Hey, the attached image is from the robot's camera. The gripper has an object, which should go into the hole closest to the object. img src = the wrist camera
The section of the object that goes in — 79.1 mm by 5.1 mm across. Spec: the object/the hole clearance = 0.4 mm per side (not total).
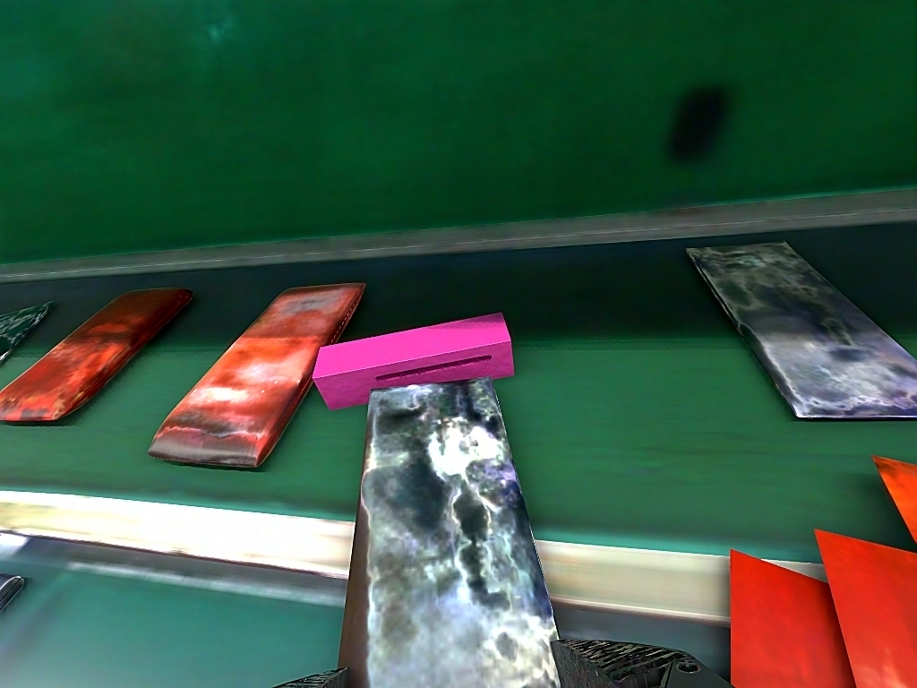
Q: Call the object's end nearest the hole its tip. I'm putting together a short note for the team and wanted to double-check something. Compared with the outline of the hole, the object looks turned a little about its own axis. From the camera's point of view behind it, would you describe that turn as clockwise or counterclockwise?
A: Clockwise
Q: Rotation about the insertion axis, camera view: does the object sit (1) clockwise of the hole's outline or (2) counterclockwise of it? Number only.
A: 1
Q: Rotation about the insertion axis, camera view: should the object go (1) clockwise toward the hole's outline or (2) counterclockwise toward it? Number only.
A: 2
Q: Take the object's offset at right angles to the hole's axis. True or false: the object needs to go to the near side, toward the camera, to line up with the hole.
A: True
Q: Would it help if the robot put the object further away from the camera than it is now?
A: No
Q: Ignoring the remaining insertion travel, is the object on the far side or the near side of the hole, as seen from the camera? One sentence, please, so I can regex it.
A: It is on the far side.
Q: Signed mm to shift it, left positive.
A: -1.9 mm
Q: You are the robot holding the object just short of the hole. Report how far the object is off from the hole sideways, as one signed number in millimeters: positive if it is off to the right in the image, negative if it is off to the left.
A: -1.9 mm
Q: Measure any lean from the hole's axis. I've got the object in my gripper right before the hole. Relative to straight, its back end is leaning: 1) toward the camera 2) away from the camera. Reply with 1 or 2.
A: 1
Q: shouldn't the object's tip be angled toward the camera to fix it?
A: yes
